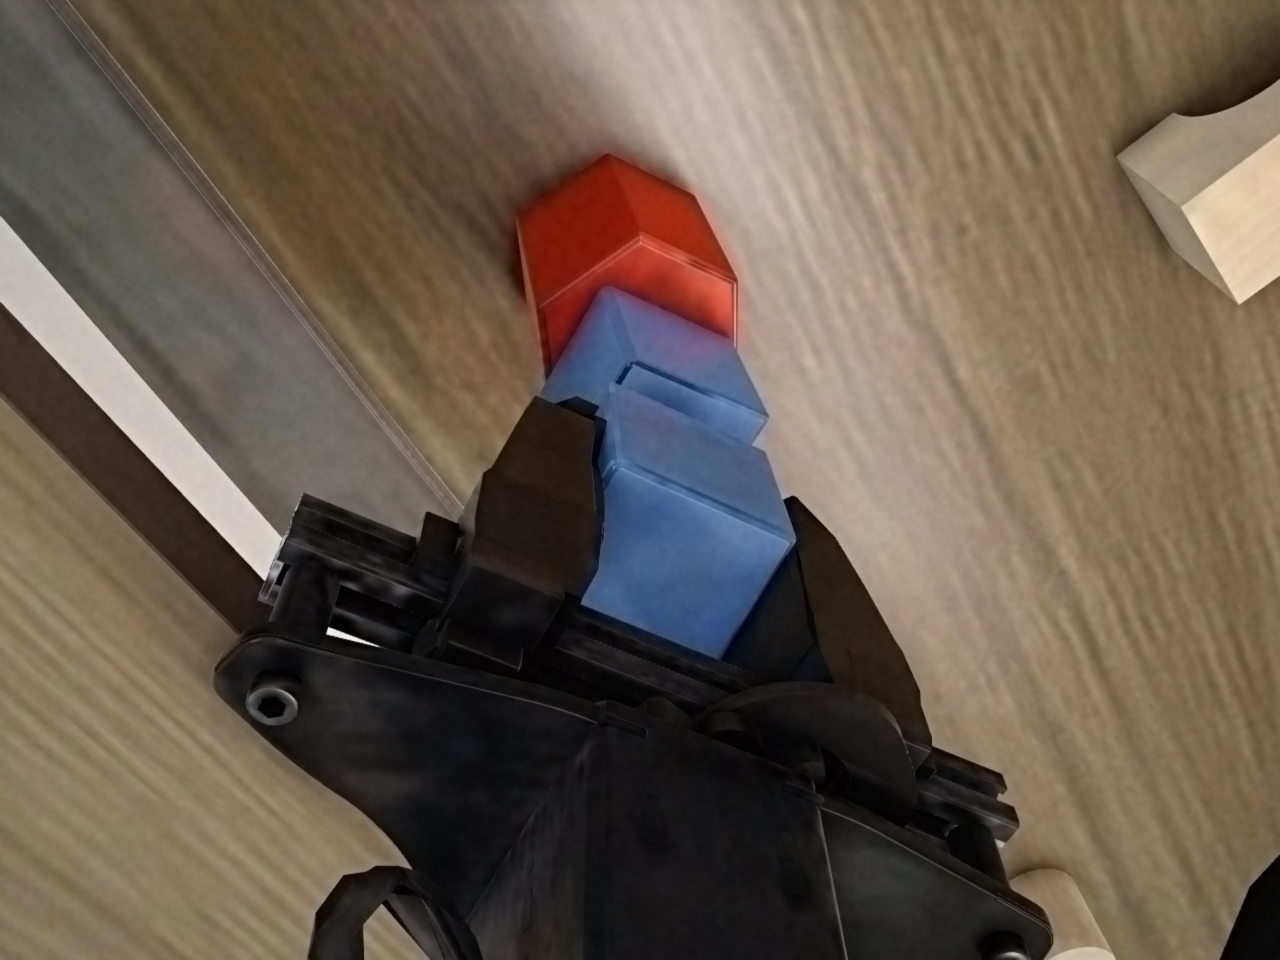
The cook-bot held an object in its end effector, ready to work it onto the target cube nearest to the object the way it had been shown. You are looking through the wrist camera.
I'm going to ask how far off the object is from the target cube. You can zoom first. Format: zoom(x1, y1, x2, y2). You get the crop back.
zoom(410, 350, 850, 790)
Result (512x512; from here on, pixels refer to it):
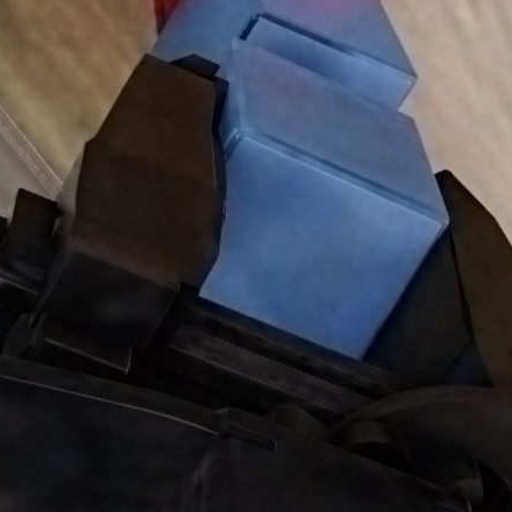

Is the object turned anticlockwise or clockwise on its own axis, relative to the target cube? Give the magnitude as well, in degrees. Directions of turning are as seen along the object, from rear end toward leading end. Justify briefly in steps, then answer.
Across its leading end, its midline runs from (178, 123) to (366, 205)
Matched to the target cube, that would run from (179, 120) to (364, 208)
So it's rolled about 2° anticlockwise
Final answer: anticlockwise, 2°

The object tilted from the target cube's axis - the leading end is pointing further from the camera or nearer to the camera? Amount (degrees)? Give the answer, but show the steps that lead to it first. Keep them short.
If it were straight, the object would be seen about 35° from end-on
It's seen about 26° from end-on
Its rear end leans 35 - 26 = 9° nearer to the camera, so its leading end points further from the camera
Final answer: further, 9°

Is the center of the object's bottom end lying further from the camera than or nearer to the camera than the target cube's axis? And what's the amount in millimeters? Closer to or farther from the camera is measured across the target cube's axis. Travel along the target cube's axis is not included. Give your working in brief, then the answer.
Leading end at (273, 165), target cube at (289, 125)
Gap along the axis ≈ 12.7 mm
Pushed straight on, it lands at (259, 117)
Its miss has a component of 17.6 px nearer to the camera
Scale that way ≈ 5.69 px/mm
Offset = 17.6 / 5.69 = 3.1 mm
Final answer: nearer, 3.1 mm

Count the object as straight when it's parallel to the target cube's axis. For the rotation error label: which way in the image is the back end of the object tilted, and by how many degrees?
Left, 4°

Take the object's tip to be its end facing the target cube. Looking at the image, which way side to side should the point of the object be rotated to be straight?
Left

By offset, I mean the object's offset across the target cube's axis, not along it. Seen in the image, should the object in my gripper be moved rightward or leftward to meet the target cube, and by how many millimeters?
Rightward, 3.8 mm

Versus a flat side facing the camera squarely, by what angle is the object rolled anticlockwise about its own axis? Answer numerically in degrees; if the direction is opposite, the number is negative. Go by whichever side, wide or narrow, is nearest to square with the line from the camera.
-35

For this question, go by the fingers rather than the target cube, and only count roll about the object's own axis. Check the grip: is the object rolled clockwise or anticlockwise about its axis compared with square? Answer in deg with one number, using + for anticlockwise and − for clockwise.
0
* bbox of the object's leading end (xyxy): [131, 32, 417, 287]
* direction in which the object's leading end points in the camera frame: [-0.06, -0.43, 0.90]
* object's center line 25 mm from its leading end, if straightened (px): (307, 275)
